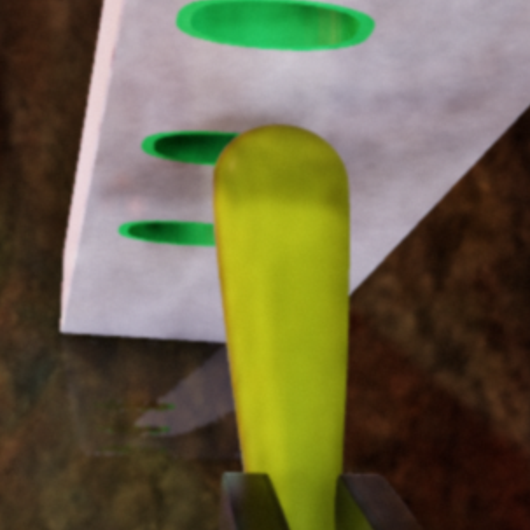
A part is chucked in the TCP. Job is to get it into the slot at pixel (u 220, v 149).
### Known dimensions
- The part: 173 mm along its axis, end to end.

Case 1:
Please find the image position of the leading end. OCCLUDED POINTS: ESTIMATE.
[277, 125]
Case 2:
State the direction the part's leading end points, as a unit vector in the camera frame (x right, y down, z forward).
[-0.01, -0.99, 0.14]
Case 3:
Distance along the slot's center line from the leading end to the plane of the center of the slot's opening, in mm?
4.0 mm
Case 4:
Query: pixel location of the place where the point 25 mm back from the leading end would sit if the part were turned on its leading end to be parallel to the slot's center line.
[278, 263]
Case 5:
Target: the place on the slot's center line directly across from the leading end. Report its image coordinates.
[220, 169]
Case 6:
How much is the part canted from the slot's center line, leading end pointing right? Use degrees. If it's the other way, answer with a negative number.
-2
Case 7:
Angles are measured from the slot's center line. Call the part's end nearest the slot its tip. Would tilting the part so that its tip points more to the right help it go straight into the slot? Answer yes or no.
yes
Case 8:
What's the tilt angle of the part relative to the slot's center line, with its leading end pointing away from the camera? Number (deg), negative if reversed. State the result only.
-7
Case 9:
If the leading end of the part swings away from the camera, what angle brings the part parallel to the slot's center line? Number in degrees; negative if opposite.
+7
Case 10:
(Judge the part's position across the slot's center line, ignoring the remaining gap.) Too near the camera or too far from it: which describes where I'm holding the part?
Too near the camera.
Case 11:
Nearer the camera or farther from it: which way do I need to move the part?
Farther from it.
